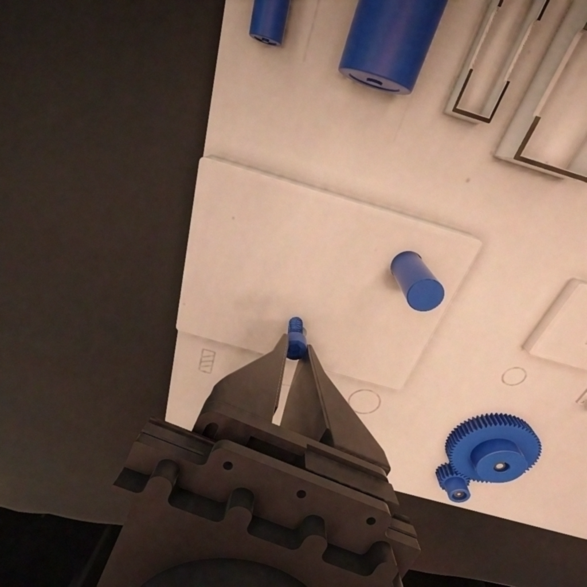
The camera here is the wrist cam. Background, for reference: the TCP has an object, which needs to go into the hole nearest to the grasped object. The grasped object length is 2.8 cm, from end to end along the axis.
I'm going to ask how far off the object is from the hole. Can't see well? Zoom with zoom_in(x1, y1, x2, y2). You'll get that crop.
zoom_in(240, 280, 340, 380)
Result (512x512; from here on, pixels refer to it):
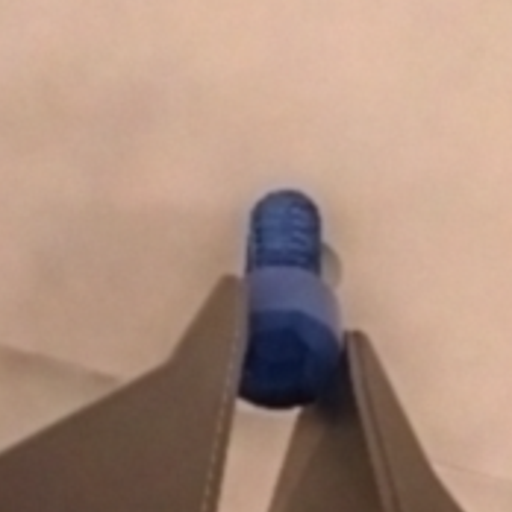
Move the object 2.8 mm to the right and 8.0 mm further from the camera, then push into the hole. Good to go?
Not yet. Swing the object's tail end 2 deg to the left, pivoting on its leading end. Then make that move, and push it straight in.
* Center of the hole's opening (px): [303, 271]
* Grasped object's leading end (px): [286, 220]
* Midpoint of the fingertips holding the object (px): [276, 354]
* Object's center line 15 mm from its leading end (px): [282, 290]
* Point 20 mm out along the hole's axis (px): [293, 370]
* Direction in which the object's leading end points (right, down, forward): [0.03, -0.42, 0.90]
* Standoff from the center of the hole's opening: 2.1 mm
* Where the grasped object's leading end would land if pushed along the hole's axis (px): [287, 211]
